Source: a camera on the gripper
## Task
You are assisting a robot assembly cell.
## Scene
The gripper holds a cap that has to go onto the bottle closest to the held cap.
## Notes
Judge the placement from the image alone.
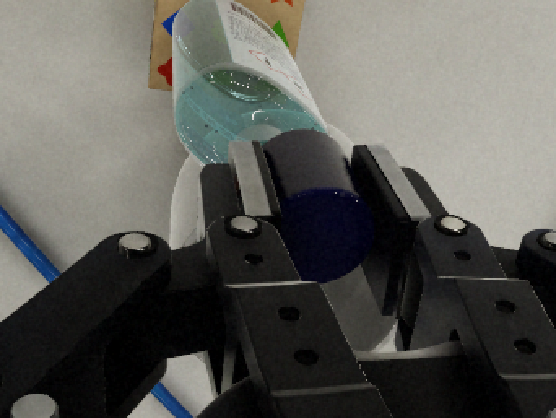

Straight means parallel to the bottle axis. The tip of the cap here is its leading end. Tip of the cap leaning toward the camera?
Yes
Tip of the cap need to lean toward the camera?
No
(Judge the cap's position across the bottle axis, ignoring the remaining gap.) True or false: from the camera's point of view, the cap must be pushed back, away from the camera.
True
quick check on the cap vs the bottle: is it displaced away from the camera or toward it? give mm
toward the camera, 1.0 mm
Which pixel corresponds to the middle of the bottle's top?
(260, 152)
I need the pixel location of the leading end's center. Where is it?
(298, 173)
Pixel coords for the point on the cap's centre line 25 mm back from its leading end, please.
(317, 236)
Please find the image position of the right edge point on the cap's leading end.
(347, 158)
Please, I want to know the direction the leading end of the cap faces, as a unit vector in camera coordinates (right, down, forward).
[0.02, -0.42, 0.91]
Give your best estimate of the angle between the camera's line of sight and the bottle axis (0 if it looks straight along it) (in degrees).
26°
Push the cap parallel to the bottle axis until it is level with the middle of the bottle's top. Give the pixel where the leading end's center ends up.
(286, 140)
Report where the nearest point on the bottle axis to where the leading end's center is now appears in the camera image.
(269, 186)
